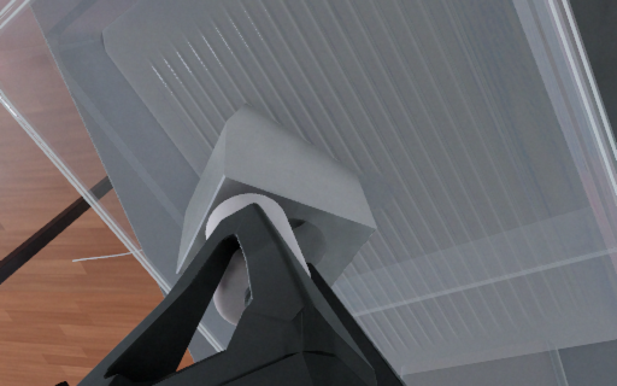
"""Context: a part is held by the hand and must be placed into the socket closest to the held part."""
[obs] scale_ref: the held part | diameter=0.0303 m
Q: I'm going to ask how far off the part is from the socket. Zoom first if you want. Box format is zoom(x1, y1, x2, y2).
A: zoom(80, 86, 380, 386)
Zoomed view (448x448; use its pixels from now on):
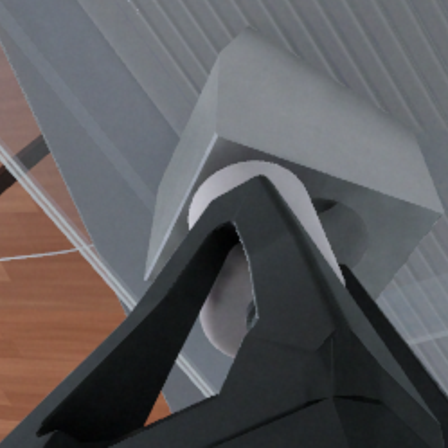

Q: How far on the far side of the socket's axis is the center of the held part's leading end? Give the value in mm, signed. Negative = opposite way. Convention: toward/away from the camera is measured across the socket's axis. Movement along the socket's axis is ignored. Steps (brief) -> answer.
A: Leading end at [249, 211], socket at [310, 243]
Gap along the axis ≈ 5.2 mm
Pushed straight in, it lands at [249, 198]
Its miss has a component of 50.9 px toward the camera
Scale that way ≈ 2.81 px/mm
Offset = 50.9 / 2.81 = 18.1 mm
Answer: -18.1

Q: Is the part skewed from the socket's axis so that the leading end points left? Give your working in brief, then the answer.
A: Leading end at [249, 211]
10 mm back along its center line: [255, 233]
If it were straight, that would be at [250, 238]
The difference has a component of 6.0 px right
At about 4.22 px/mm, that's 6.0 / 4.22 = 1.4 mm
Its rear end leans asin(1.4 / 10) = 8° that way, so its leading end points left
Answer: Yes

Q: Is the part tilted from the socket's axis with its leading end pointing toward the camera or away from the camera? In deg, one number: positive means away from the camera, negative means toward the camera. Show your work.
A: If it were straight, the part would be seen about 40° from end-on
It's seen about 34° from end-on
Its rear end leans 40 - 34 = 6° toward the camera, so its leading end points away from the camera
Answer: 6
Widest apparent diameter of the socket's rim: 118 px
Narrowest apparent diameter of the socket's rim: 86 px
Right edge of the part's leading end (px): [308, 201]
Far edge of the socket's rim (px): [312, 284]
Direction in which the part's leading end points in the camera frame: [-0.26, -0.48, 0.84]
